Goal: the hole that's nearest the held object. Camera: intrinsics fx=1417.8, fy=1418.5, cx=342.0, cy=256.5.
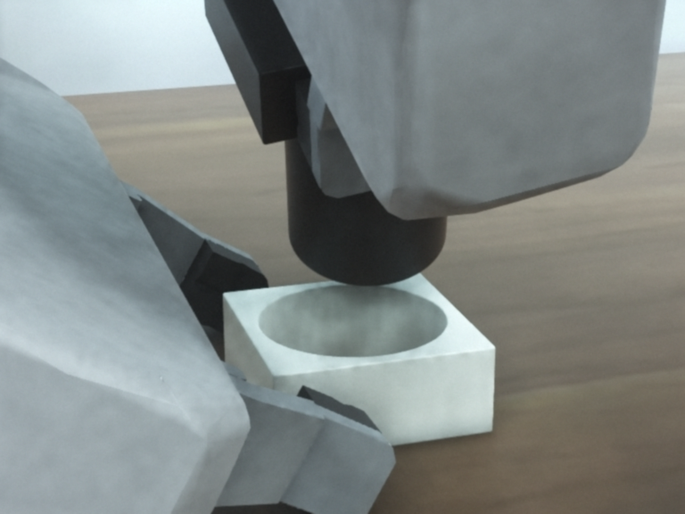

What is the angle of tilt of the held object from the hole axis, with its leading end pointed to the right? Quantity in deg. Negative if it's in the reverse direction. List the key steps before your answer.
Leading end at (367, 231)
10 mm back along its center line: (367, 198)
If it were straight, that would be at (367, 189)
The difference has a component of 0.1 px to the right
At about 4.45 px/mm, that's 0.1 / 4.45 = 0.0 mm
Its rear end leans asin(0.0 / 10) = 0° that way
Answer: 0
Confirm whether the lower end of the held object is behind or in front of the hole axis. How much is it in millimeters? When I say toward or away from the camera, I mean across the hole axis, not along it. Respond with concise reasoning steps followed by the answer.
Leading end at (367, 231), hole at (352, 318)
Gap along the axis ≈ 12.6 mm
Pushed straight in, it lands at (367, 282)
Its miss has a component of 35.8 px away from the viewer
Scale that way ≈ 1.64 px/mm
Offset = 35.8 / 1.64 = 21.8 mm
Answer: 21.8 mm behind
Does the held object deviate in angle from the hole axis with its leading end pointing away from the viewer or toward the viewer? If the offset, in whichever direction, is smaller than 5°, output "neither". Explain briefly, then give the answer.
If it were straight, the held object would be seen about 71° from end-on
It's seen about 47° from end-on
Its rear end leans 71 - 47 = 24° toward the viewer, so its leading end points away from the viewer
Answer: away
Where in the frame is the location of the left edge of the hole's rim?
(257, 318)
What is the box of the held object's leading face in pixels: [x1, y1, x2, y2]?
[288, 179, 446, 287]
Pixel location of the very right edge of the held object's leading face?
(446, 231)
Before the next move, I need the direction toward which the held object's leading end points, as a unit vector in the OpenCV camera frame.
[0.01, 0.71, 0.70]
